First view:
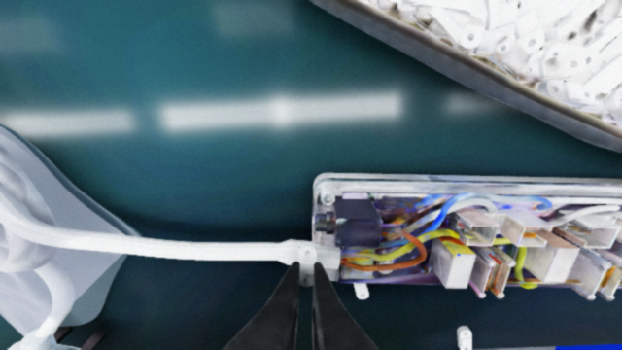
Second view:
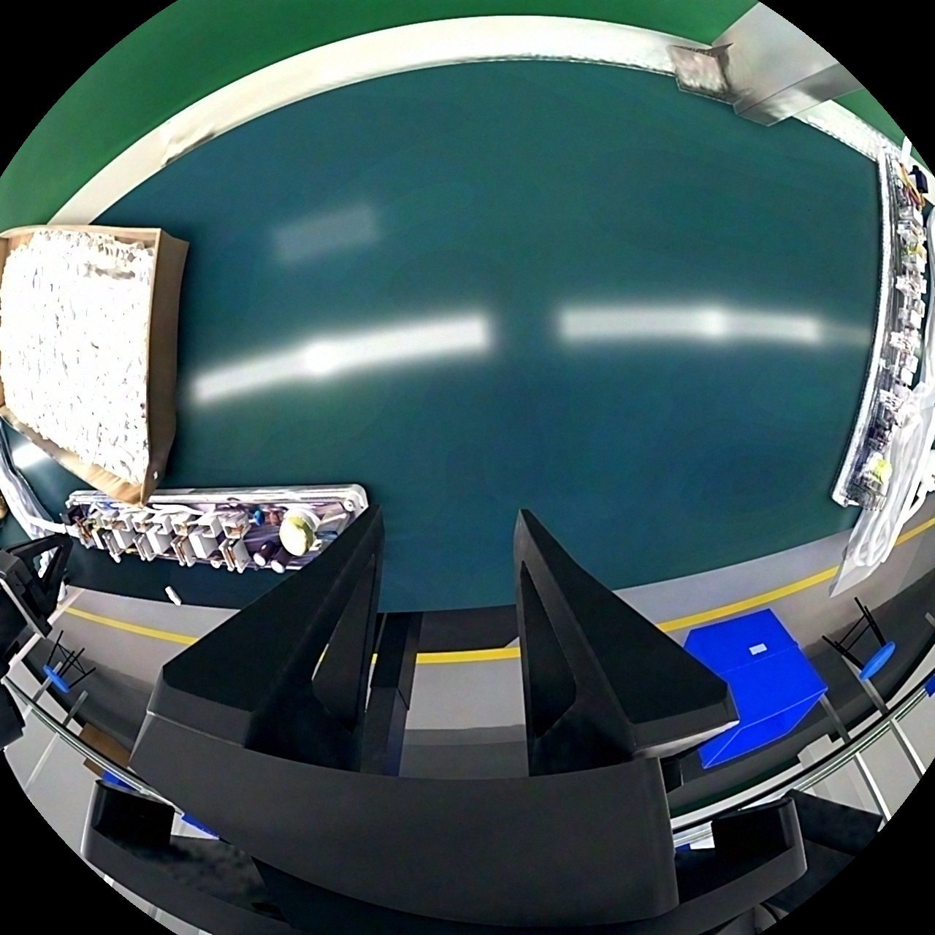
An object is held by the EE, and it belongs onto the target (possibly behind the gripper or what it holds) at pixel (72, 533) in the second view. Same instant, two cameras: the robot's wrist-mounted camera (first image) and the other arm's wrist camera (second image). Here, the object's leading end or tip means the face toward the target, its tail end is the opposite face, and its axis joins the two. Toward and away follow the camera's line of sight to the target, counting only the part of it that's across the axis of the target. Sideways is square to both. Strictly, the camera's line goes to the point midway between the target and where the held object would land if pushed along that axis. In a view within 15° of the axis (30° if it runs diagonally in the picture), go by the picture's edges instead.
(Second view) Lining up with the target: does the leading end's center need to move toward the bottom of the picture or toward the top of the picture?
Down

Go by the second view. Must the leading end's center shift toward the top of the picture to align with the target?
No

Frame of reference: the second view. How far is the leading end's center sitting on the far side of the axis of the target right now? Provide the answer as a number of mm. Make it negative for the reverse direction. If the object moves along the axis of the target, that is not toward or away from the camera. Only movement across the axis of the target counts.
+0.6
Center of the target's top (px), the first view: (310, 262)
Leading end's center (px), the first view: (307, 262)
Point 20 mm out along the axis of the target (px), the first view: (310, 296)
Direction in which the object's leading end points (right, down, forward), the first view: [0.01, -0.29, 0.96]
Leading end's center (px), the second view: (67, 532)
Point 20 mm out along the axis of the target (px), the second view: (60, 543)
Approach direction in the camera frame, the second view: [0.01, -0.40, 0.92]
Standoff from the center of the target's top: 4.5 mm
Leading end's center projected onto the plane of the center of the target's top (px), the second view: (70, 530)
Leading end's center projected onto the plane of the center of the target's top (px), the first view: (307, 255)

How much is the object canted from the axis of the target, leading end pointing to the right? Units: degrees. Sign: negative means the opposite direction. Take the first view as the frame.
+0.4

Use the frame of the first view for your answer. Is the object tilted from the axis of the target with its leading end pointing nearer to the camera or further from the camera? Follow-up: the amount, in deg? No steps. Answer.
Further, 1.1°
